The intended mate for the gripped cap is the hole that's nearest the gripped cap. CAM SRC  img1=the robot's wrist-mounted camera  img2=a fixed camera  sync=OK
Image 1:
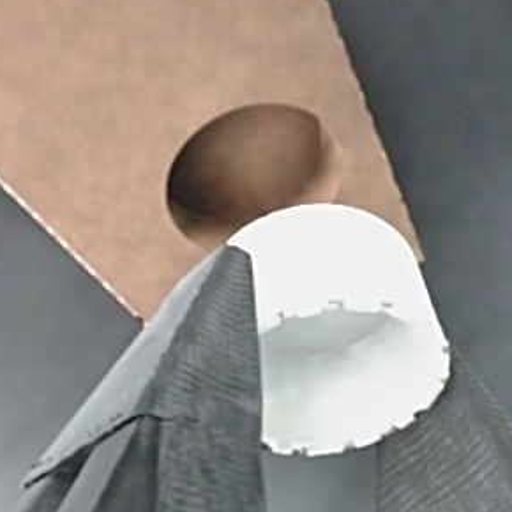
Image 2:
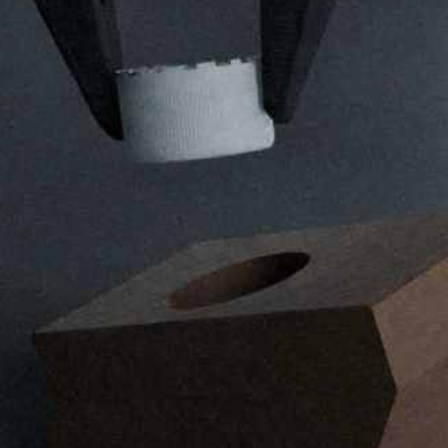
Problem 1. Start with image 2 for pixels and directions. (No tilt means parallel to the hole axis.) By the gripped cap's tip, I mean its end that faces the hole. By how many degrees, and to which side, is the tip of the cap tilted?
12° to the left

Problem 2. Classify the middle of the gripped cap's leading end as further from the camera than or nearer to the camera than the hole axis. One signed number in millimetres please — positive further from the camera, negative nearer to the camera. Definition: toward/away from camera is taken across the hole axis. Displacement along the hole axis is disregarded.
-1.7

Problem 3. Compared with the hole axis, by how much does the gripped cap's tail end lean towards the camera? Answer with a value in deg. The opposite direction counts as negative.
-5

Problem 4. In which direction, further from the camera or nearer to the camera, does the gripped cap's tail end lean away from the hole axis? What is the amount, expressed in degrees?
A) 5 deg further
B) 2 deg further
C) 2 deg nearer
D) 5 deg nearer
A
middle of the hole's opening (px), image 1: (257, 184)
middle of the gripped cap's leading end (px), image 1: (311, 283)
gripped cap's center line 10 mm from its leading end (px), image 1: (321, 336)
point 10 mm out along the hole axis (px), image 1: (275, 220)
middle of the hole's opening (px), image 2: (237, 279)
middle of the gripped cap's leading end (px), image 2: (201, 154)
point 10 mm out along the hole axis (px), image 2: (222, 234)
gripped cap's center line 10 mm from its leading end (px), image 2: (195, 104)
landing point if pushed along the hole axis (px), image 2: (242, 280)
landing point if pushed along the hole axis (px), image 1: (256, 175)
